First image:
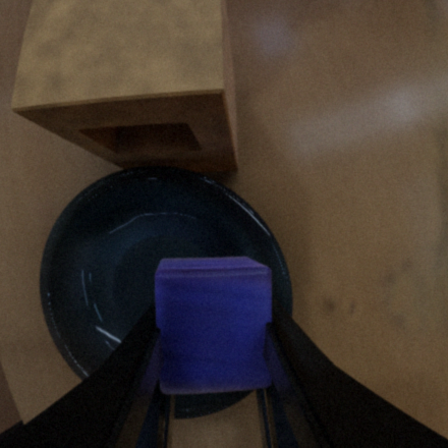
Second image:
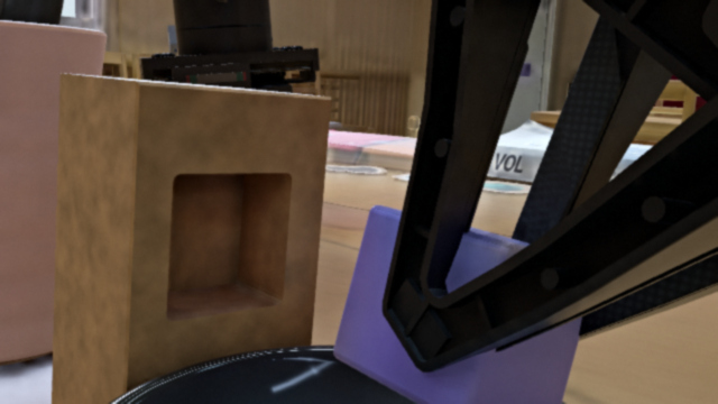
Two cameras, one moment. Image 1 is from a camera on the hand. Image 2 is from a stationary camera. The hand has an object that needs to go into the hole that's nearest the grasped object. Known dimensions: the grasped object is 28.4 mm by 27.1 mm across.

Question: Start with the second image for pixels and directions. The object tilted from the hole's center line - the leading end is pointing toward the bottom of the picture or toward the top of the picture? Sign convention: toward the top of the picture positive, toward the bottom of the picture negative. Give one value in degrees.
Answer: 1
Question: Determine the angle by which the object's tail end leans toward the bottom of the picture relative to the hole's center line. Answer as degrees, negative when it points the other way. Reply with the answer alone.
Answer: 1
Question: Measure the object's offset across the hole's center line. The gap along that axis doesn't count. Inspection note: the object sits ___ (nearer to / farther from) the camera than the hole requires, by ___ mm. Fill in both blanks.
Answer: Farther from, 16 mm
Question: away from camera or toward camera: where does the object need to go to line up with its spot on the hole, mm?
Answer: toward camera, 16 mm
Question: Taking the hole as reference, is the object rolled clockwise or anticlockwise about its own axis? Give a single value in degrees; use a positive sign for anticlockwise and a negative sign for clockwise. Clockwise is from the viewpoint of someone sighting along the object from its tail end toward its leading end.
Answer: -12
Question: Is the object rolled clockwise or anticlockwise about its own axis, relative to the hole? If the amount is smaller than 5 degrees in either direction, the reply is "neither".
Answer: clockwise
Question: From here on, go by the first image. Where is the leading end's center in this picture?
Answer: (208, 262)
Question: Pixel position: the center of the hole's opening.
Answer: (145, 141)
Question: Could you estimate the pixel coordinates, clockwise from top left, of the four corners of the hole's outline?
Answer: (75, 129), (186, 122), (203, 150), (117, 154)
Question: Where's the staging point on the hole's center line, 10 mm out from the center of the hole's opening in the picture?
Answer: (145, 176)
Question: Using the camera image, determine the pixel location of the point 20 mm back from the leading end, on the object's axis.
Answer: (210, 334)
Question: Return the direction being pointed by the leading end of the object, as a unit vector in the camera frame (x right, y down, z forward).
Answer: [-0.02, -0.98, 0.19]
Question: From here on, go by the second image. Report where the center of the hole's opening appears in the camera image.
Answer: (232, 244)
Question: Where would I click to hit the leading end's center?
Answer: (399, 286)
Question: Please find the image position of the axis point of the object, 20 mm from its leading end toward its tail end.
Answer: (481, 318)
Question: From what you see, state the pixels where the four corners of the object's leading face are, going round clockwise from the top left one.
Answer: (368, 202), (462, 224), (426, 359), (327, 356)
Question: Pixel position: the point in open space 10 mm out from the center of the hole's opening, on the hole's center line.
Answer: (259, 254)
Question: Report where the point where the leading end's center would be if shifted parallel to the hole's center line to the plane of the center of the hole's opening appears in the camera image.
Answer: (295, 248)
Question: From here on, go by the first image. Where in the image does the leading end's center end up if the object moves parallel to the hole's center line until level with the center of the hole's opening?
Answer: (206, 140)
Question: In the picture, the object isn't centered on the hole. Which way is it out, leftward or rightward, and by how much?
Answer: Rightward, 17 mm
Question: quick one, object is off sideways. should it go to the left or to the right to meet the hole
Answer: to the left
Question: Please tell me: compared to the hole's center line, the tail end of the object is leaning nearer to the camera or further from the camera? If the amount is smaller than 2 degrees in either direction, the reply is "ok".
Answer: ok
